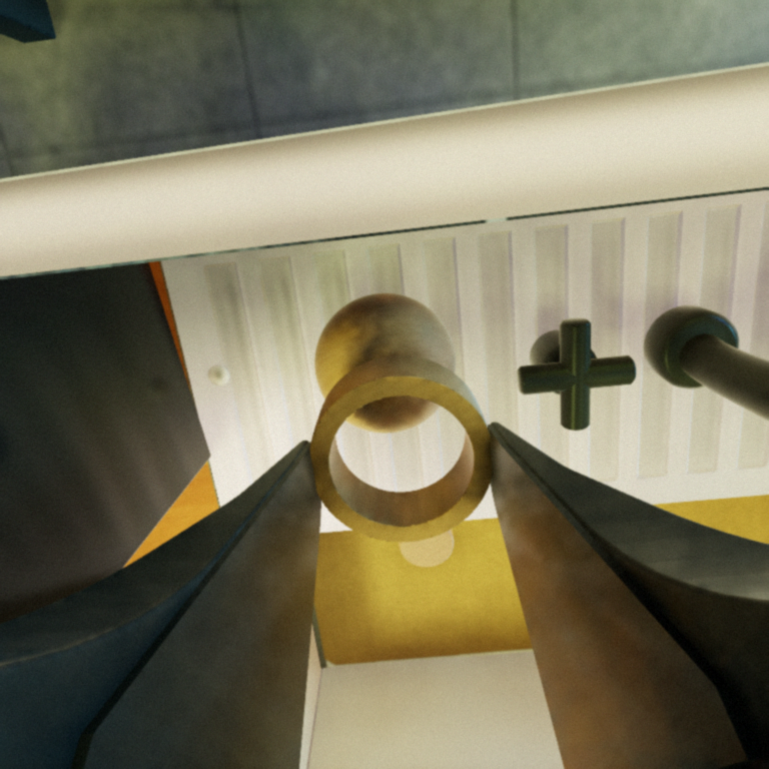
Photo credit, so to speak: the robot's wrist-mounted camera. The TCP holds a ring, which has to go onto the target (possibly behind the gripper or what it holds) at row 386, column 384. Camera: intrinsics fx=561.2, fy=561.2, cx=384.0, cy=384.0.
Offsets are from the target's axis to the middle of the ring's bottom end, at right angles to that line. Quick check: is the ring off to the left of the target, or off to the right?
It's off to the right.

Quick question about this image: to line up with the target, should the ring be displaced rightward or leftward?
It should be displaced leftward.

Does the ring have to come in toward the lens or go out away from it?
in
